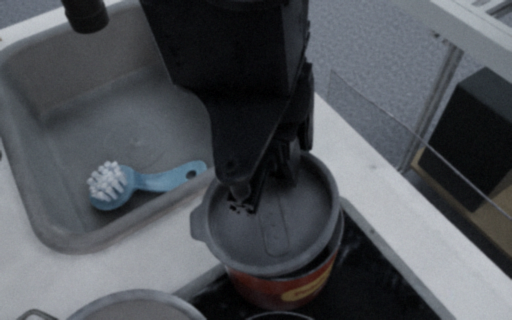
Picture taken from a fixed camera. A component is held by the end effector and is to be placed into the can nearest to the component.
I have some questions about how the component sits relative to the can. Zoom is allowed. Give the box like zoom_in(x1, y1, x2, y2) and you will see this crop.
zoom_in(130, 60, 390, 320)
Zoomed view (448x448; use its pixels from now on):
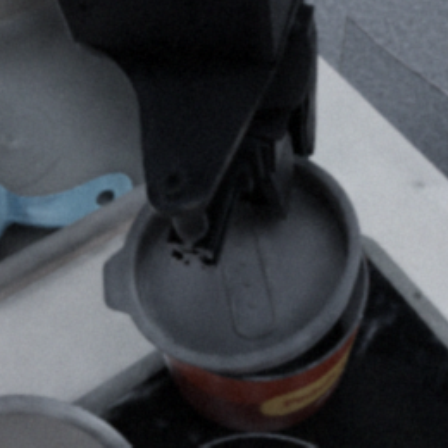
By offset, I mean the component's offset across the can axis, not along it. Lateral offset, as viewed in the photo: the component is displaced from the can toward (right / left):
Left
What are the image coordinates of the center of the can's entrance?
(254, 269)
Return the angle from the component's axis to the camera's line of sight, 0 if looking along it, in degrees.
31
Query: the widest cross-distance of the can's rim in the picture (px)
217
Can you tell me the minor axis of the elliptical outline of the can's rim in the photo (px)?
195
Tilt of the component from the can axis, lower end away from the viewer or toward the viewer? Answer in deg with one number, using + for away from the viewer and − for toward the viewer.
-1
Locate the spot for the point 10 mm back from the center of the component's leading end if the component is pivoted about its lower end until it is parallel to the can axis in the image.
(244, 247)
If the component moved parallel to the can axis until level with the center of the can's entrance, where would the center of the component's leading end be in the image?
(245, 279)
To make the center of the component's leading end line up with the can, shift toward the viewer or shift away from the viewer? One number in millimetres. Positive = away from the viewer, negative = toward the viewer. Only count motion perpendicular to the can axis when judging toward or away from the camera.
2.9
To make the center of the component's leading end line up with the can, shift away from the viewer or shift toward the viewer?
Away
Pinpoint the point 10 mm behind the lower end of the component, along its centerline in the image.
(235, 247)
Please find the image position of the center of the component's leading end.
(244, 264)
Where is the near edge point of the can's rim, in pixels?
(257, 377)
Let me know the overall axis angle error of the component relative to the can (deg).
13
